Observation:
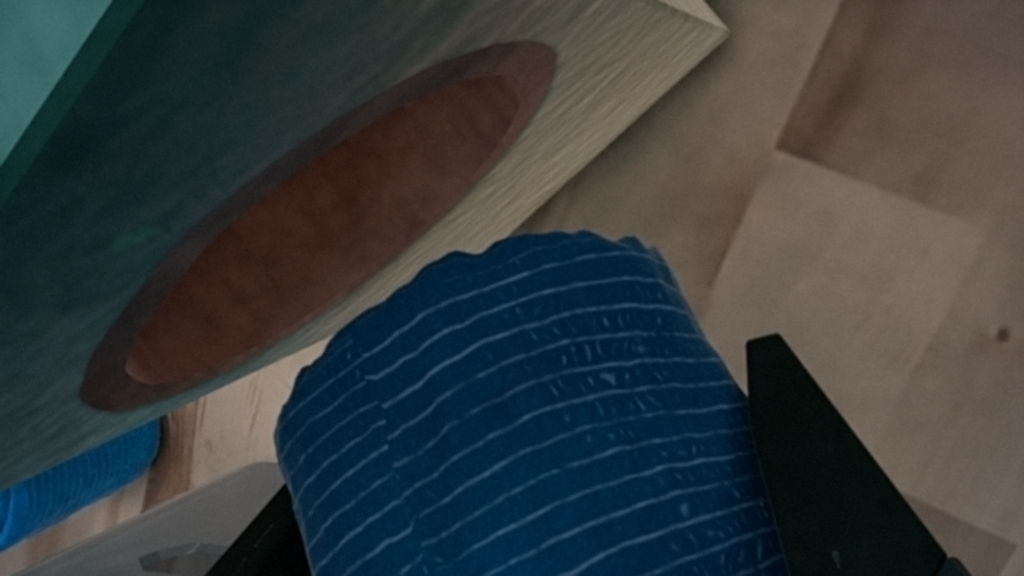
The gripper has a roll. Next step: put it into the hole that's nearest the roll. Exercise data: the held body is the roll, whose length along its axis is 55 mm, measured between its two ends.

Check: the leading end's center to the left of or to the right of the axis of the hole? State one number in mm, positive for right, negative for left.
+5.0
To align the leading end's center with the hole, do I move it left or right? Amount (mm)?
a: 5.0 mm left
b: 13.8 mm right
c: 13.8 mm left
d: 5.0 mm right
a
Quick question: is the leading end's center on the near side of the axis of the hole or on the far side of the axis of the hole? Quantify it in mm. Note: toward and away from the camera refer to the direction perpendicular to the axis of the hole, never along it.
Far side, 1.1 mm
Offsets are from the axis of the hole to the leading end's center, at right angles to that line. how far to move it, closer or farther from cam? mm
closer, 1.1 mm
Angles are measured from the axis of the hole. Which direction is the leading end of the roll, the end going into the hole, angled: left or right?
right
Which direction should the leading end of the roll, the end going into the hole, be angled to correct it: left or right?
left
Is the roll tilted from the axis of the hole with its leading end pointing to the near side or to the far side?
Far side
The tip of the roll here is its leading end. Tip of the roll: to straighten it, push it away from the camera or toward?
Toward
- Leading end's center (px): [471, 334]
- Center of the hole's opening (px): [339, 237]
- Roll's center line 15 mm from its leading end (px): [519, 451]
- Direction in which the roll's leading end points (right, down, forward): [-0.37, -0.85, 0.38]
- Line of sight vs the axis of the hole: 76 deg
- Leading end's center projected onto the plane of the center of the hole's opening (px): [374, 213]
